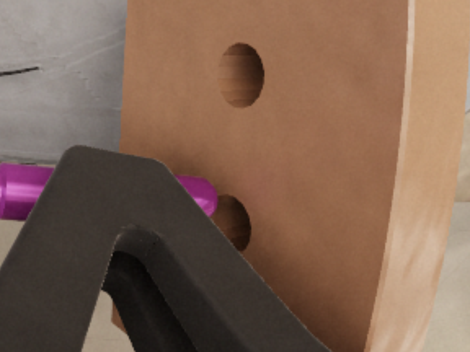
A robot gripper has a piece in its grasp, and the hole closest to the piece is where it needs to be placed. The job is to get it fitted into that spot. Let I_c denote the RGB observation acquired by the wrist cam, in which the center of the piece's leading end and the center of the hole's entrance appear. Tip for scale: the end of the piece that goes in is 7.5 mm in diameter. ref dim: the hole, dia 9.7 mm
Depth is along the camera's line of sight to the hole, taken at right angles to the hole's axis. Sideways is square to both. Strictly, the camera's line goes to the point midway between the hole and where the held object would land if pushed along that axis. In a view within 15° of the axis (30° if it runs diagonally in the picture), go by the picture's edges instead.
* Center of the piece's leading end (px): (208, 200)
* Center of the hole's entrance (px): (228, 225)
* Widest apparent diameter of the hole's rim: 61 px
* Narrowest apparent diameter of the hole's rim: 42 px
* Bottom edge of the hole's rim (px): (235, 255)
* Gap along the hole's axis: 2.9 mm
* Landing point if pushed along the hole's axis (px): (222, 197)
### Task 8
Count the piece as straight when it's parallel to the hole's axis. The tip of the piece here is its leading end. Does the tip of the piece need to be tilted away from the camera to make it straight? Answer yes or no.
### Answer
yes
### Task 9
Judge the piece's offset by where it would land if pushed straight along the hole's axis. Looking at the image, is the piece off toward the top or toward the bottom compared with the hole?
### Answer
It's off toward the top of the image.
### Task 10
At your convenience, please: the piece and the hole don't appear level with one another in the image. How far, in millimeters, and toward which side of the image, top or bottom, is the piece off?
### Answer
Toward the top, 4.5 mm
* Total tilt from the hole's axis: 12.2°
